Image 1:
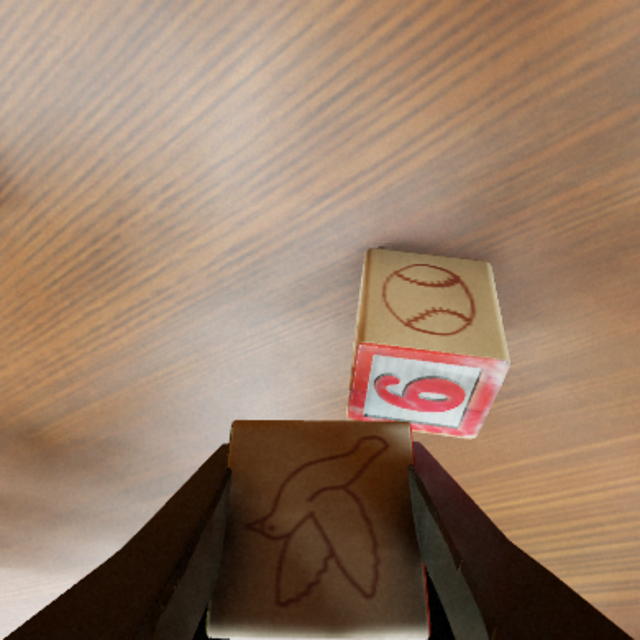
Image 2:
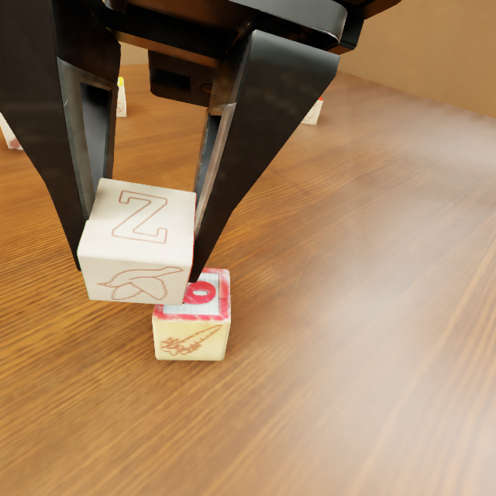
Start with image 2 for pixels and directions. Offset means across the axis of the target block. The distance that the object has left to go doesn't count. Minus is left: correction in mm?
19.3 mm
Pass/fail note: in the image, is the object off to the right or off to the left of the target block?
Off to the left
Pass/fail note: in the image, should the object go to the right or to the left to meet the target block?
To the right
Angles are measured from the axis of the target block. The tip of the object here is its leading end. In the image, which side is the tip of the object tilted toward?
Left
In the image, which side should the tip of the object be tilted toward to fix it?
Right
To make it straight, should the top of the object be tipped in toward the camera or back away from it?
It should be tipped 12.8 degrees back away from the camera.
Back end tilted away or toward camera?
toward
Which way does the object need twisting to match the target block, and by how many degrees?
Clockwise, 2.2°
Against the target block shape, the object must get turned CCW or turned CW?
CW
